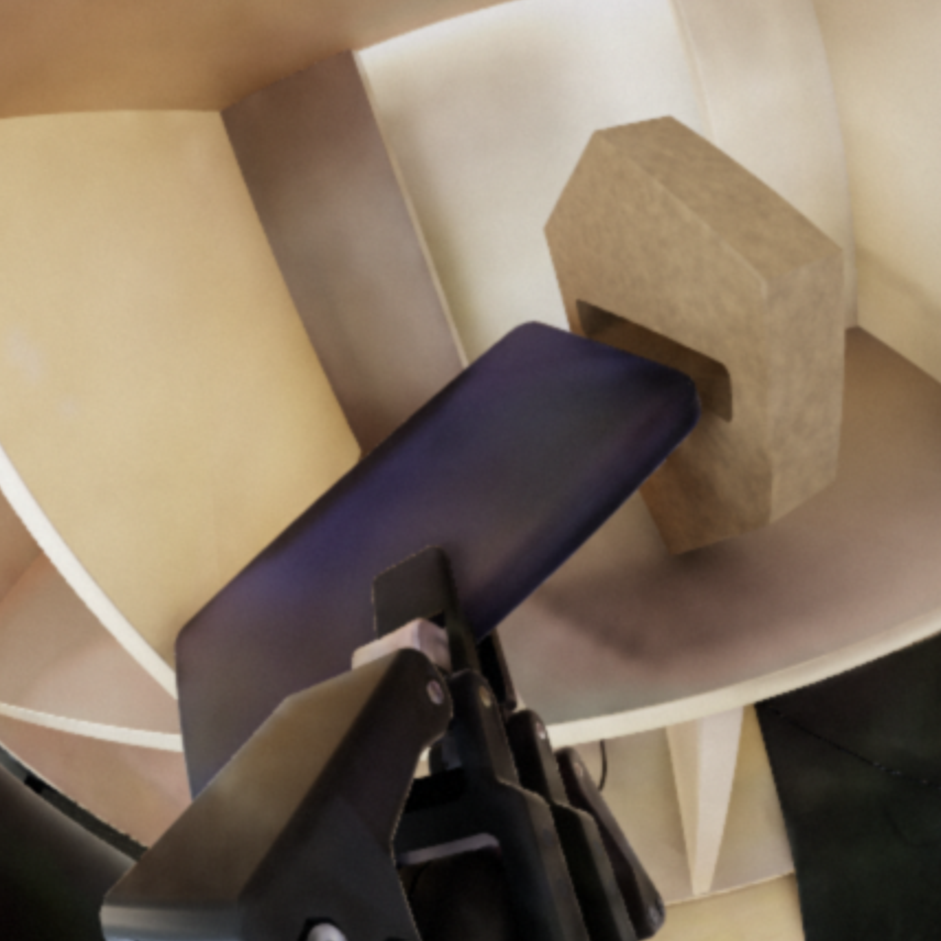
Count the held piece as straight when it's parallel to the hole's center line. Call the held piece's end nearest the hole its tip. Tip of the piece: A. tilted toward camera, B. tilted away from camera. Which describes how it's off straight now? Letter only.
B
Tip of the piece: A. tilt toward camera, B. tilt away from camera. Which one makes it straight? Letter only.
A
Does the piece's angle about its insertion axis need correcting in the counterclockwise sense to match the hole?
Yes.
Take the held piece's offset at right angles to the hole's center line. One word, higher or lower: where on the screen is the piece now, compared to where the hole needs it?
higher
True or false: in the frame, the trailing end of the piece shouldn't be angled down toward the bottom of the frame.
True
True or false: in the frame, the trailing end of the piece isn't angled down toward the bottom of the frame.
False
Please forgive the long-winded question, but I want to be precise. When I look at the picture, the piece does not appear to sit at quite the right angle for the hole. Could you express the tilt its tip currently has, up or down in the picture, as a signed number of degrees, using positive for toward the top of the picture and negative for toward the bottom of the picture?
+18°
